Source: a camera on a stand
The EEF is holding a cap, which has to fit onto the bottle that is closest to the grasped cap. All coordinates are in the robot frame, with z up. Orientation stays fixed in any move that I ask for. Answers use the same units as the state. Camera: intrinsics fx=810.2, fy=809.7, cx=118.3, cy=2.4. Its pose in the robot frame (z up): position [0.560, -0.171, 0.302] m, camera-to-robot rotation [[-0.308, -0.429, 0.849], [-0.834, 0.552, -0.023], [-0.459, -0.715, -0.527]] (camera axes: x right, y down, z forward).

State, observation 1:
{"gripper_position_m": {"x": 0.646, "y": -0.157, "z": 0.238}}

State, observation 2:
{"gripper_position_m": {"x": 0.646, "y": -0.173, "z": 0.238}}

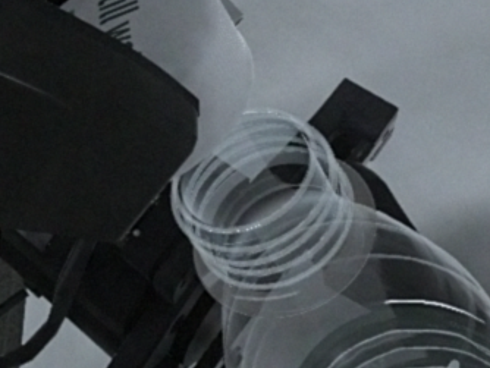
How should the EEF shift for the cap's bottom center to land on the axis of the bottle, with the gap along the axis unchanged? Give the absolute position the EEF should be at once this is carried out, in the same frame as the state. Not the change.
{"x": 0.651, "y": -0.180, "z": 0.238}
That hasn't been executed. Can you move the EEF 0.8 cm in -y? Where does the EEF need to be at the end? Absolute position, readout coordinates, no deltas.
{"x": 0.646, "y": -0.181, "z": 0.238}
